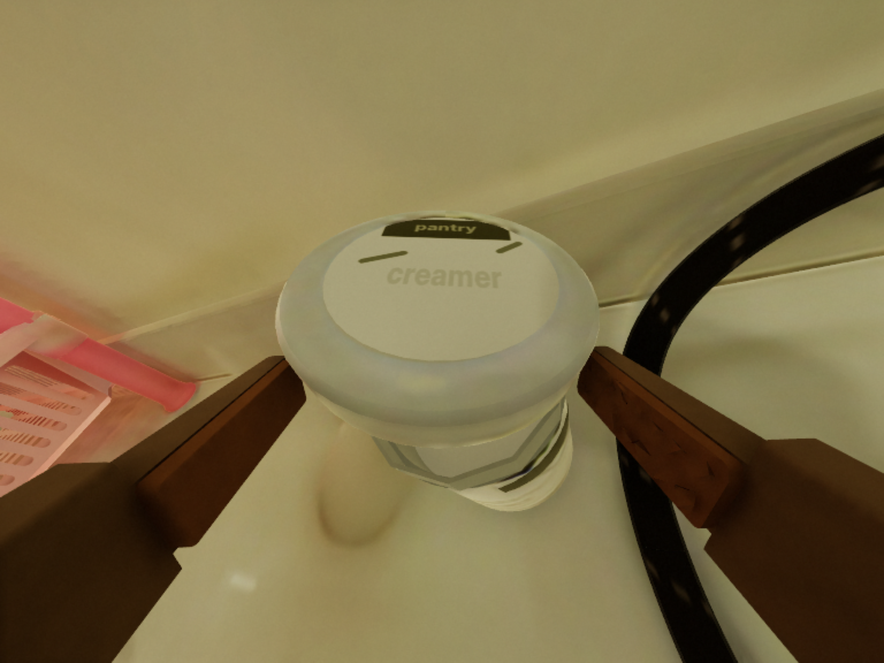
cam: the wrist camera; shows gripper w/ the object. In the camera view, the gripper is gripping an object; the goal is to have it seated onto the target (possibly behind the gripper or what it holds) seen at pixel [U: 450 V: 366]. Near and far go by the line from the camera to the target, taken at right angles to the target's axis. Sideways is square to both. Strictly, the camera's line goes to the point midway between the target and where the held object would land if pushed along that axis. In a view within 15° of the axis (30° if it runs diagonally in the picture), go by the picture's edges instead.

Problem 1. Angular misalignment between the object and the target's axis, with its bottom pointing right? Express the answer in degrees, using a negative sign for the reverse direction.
-19

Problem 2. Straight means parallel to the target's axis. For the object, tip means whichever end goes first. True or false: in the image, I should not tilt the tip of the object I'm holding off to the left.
True

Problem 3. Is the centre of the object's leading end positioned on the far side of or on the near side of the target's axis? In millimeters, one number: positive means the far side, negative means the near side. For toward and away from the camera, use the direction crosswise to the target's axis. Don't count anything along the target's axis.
3

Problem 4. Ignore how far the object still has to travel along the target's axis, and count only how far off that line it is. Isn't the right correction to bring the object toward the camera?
Yes

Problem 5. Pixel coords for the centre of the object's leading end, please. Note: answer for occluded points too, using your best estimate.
x=440, y=312

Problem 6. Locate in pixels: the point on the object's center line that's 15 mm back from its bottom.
x=439, y=276

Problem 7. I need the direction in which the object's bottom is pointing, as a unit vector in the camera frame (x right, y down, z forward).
[0.01, 0.67, 0.75]

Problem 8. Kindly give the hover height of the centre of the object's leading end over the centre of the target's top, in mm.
25 mm

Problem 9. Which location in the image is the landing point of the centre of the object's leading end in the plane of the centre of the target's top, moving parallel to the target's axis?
x=462, y=354
